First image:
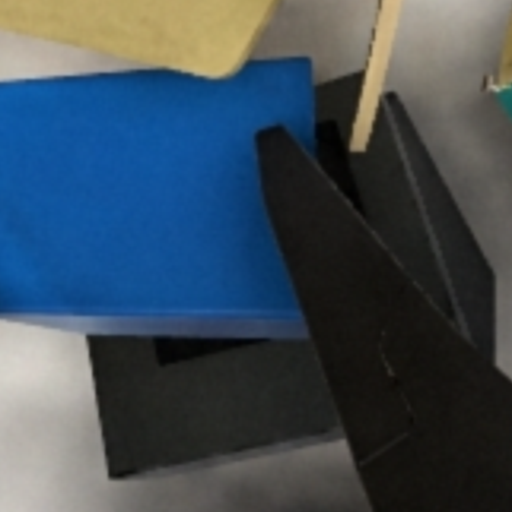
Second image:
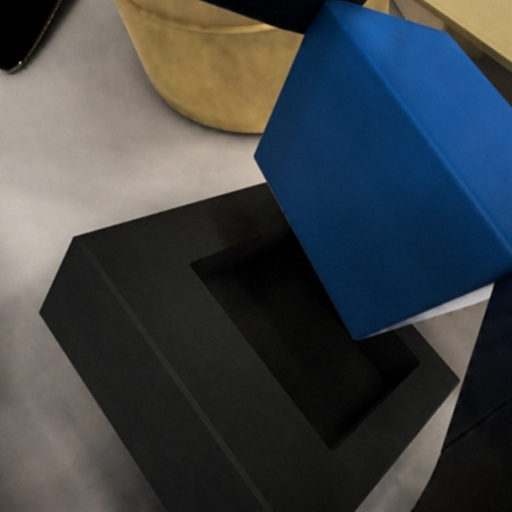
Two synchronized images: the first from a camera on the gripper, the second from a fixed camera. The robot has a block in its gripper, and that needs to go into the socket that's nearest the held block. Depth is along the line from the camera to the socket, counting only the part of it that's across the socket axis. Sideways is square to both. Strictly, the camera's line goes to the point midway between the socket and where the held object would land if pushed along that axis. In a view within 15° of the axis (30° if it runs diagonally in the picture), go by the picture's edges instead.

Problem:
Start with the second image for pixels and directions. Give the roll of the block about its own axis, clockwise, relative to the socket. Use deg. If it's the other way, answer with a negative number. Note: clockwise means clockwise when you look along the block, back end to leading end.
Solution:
14
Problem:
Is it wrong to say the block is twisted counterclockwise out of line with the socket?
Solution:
Yes
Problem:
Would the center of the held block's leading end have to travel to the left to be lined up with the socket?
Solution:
No
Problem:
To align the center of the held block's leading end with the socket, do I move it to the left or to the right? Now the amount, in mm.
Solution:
3.1 mm right
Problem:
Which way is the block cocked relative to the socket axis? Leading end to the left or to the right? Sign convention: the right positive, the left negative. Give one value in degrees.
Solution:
-1
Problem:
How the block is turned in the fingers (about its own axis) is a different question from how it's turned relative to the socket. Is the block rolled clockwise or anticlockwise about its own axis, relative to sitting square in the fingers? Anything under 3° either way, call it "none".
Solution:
Clockwise
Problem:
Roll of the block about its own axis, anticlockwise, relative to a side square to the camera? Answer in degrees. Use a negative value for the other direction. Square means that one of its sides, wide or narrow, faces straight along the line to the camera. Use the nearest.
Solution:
-25
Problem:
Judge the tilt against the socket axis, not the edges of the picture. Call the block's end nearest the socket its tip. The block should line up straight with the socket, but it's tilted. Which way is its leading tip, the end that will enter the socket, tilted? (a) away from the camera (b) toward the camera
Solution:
a
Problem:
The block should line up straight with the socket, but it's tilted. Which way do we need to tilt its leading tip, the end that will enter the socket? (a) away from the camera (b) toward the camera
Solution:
b
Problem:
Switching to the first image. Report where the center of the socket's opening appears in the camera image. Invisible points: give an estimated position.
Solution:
(247, 240)
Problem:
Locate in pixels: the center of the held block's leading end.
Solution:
(192, 227)
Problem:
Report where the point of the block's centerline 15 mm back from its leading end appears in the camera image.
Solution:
(162, 207)
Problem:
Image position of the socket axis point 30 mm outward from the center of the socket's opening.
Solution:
(194, 202)
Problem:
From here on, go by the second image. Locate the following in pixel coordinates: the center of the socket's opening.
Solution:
(312, 316)
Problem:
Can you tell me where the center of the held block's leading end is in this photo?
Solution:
(366, 233)
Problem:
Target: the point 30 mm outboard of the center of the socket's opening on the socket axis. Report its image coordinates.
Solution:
(401, 222)
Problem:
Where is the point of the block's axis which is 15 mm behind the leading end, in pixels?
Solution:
(419, 178)
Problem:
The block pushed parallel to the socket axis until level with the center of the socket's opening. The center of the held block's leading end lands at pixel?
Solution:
(298, 309)
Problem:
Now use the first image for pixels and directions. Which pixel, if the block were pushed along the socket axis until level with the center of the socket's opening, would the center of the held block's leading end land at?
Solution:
(235, 254)
